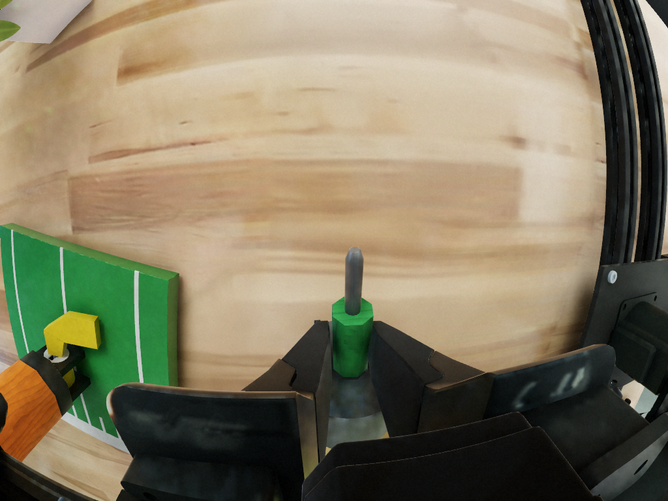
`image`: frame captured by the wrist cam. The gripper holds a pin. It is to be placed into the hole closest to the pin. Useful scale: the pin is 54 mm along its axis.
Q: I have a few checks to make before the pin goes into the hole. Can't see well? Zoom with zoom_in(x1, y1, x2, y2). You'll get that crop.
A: zoom_in(300, 280, 440, 420)
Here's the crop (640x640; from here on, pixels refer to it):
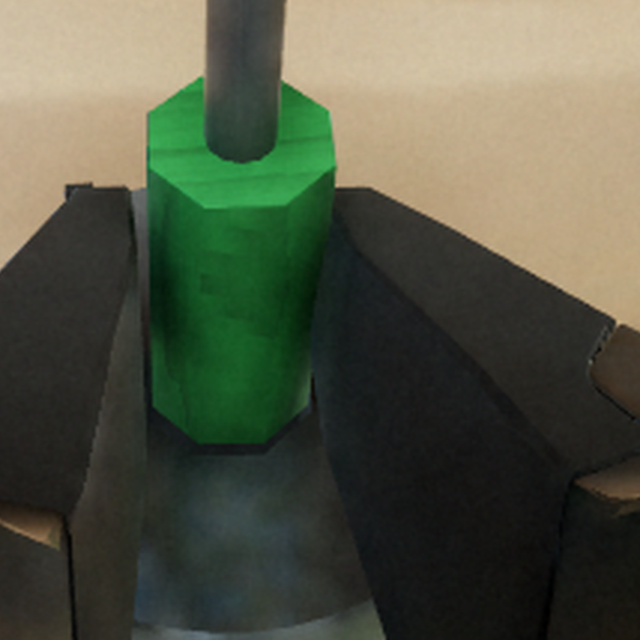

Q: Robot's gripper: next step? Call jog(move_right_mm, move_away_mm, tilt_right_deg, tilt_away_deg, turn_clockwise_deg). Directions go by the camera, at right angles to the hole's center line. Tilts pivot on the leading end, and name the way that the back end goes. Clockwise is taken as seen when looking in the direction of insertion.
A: jog(-0.3, 0.2, 0, -2, 0)

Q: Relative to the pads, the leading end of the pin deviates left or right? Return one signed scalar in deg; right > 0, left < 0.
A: 0

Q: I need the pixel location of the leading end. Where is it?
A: [229, 381]

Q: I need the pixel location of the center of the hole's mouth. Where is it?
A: [225, 382]

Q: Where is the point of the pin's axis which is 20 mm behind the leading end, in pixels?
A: [236, 234]

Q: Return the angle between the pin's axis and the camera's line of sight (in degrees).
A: 34

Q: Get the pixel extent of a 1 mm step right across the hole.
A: 11.7

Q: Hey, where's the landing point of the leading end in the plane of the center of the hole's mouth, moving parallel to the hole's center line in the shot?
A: [229, 385]

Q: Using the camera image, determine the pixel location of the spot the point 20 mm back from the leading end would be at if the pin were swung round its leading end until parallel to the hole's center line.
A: [237, 241]
